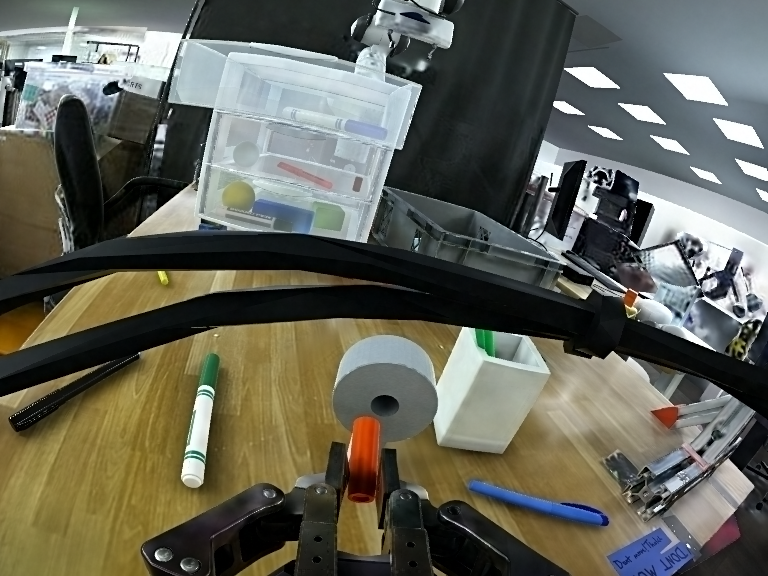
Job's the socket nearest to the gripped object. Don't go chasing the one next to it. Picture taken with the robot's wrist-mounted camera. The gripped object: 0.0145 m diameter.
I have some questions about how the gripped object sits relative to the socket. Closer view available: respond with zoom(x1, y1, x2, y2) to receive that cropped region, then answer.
zoom(290, 360, 460, 530)
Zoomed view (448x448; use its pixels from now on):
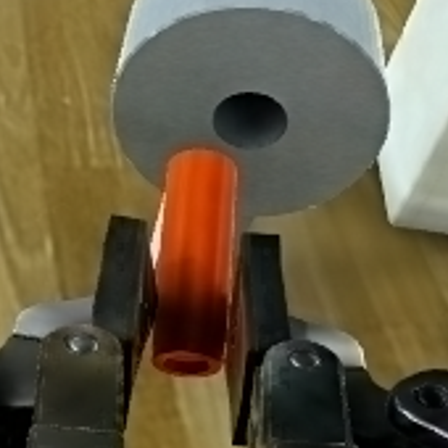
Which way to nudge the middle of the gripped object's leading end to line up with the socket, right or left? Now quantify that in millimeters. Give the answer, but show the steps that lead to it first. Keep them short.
Leading end at (202, 168), socket at (249, 121)
Gap along the axis ≈ 16.3 mm
Pushed straight in, it lands at (207, 119)
Its miss has a component of 42.7 px left
Scale that way ≈ 4.44 px/mm
Offset = 42.7 / 4.44 = 9.6 mm
Answer: Right, 9.6 mm
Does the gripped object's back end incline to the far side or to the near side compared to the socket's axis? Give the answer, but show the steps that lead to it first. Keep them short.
If it were straight, the gripped object would be seen about 43° from end-on
It's seen about 56° from end-on
Its back end leans 56 - 43 = 13° to the far side, so its leading end points to the near side
Answer: Far side
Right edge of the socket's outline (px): (287, 124)
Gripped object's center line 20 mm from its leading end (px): (195, 248)
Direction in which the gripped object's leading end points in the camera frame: [0.03, -0.57, 0.82]
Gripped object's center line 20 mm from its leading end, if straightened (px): (195, 235)
